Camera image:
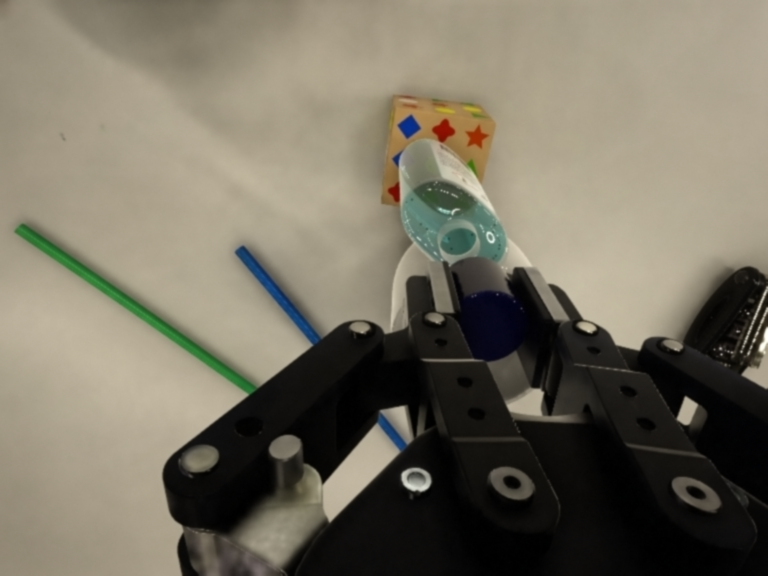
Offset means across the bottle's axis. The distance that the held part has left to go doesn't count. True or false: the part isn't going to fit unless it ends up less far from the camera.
True
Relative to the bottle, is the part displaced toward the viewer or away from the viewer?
Away from the viewer
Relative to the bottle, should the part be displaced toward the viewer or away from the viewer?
Toward the viewer
